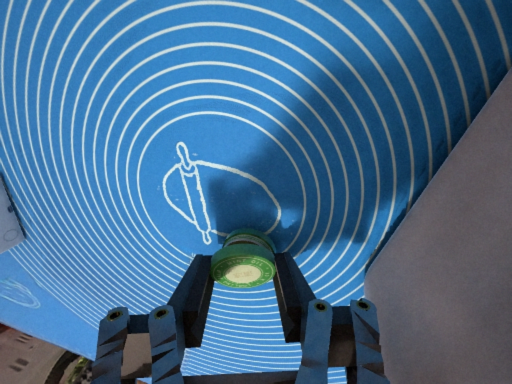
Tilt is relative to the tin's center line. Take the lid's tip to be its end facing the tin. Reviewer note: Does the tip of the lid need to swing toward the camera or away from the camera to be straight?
The tip needs to swing 13° away from the camera.
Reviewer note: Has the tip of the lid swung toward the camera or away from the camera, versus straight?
The tip has swung 13° toward the camera.
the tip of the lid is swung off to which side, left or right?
left
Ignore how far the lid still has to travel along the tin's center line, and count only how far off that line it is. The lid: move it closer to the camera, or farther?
Farther
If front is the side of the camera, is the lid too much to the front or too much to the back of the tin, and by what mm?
Too much to the front, 8.1 mm.
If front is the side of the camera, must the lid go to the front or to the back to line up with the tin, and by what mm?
To the back, 8.1 mm.
